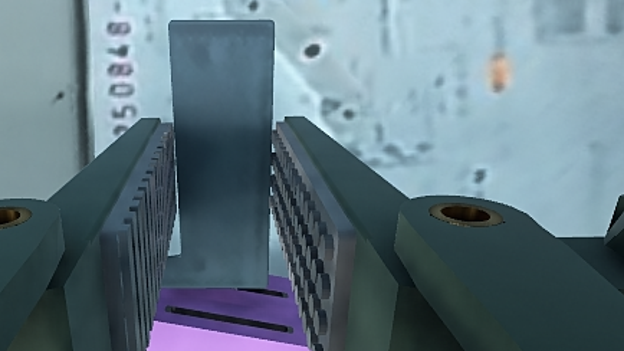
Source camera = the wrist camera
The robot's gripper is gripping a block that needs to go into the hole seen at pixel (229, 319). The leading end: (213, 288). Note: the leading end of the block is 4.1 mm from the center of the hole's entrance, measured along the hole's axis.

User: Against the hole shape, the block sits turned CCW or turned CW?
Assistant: CCW

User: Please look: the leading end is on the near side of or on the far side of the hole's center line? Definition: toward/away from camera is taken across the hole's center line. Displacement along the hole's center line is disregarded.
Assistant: Far side

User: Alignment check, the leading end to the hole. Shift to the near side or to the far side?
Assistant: Near side

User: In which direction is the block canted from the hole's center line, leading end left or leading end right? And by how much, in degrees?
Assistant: Right, 8 deg

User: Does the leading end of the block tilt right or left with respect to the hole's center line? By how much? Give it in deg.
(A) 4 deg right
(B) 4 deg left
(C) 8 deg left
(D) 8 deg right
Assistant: D

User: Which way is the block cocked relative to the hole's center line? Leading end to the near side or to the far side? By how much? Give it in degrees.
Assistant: 0 deg
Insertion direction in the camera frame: [-0.16, 0.90, 0.41]
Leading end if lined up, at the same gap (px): (232, 305)
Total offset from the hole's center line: 9 mm
